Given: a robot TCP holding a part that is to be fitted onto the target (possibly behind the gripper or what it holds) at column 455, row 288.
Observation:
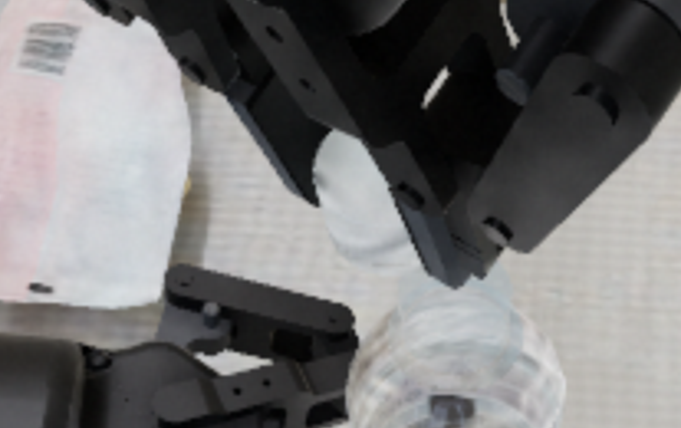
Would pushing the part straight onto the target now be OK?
Not yet. Swing the part's upper end 4° right and 4° away from the camera, pivoting on its bottom. Move the part 11 mm right and 12 mm toward the camera. Then slide it straight on.
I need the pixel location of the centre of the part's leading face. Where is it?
(398, 214)
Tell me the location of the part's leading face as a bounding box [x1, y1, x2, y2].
[327, 155, 469, 275]
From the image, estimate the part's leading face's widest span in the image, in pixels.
144
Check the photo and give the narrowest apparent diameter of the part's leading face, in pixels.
118
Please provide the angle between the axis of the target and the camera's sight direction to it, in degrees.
37
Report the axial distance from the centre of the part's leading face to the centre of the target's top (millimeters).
10
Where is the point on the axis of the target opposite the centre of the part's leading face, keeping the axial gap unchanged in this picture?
(454, 258)
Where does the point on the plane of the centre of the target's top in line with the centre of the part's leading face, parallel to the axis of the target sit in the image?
(401, 246)
